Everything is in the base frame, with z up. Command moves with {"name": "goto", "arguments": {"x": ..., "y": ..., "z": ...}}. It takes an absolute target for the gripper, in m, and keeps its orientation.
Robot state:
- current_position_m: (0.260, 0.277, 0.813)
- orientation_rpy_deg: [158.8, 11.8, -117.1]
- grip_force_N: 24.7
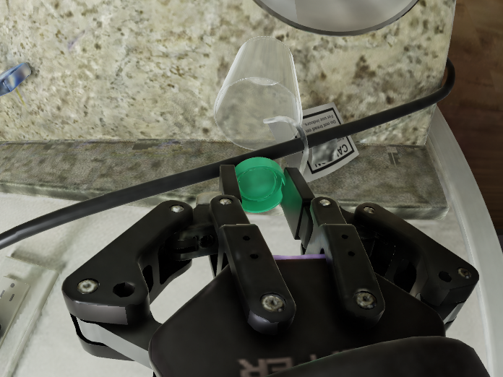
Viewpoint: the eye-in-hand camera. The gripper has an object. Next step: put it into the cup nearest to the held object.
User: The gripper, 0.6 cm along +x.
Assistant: {"name": "goto", "arguments": {"x": 0.266, "y": 0.277, "z": 0.813}}
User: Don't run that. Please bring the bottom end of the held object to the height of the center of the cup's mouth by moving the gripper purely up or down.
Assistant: {"name": "goto", "arguments": {"x": 0.260, "y": 0.277, "z": 0.778}}
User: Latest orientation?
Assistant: [158.8, 11.8, -117.1]
